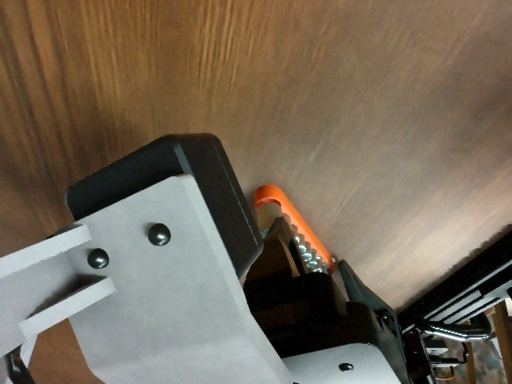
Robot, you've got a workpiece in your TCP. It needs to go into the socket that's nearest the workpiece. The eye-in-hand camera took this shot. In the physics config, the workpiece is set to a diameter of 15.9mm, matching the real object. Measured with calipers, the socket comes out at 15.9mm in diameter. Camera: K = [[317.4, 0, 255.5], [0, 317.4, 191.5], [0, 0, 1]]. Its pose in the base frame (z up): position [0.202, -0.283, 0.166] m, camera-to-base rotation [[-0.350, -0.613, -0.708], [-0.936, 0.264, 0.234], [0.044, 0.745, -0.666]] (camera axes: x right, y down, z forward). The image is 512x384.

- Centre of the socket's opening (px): [268, 206]
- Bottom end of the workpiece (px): [269, 209]
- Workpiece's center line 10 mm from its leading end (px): [270, 222]
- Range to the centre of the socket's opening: 20.6 cm
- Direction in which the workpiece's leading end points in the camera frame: [-0.05, -0.72, 0.70]
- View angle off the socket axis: 51°
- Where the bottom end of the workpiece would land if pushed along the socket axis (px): [268, 206]
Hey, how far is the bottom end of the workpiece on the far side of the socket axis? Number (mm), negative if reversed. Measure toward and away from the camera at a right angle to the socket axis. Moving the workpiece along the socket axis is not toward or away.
0.0
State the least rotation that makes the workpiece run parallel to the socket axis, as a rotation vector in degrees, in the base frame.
[-1, -2, 0]
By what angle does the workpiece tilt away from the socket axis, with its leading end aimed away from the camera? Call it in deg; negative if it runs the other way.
2
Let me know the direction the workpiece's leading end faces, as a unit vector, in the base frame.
[-0.04, 0.02, -1.00]
